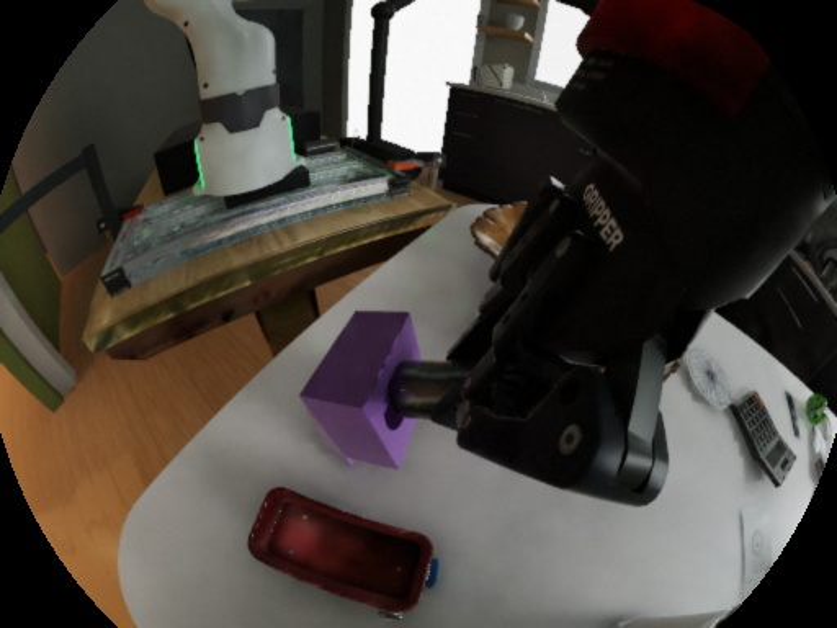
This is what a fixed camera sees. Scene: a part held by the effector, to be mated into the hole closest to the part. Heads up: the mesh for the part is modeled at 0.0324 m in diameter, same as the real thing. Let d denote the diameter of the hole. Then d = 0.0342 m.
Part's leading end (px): [404, 388]
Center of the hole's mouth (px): [397, 400]
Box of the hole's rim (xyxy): [383, 370, 408, 430]
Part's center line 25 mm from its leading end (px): [446, 391]
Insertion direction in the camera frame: [-0.94, -0.02, 0.33]
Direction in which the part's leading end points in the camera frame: [-0.90, 0.05, 0.43]
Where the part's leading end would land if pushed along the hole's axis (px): [399, 388]
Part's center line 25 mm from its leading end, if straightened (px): [447, 393]
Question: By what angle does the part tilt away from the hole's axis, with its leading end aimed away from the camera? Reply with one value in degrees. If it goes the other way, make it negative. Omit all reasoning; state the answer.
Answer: 7
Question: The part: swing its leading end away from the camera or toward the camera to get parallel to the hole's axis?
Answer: Toward
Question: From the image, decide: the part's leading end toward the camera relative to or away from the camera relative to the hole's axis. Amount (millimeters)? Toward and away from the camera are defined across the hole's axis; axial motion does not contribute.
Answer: Unclear from this view: probably between 6.0 mm toward and 5.0 mm away. A closer look or another angle would help.
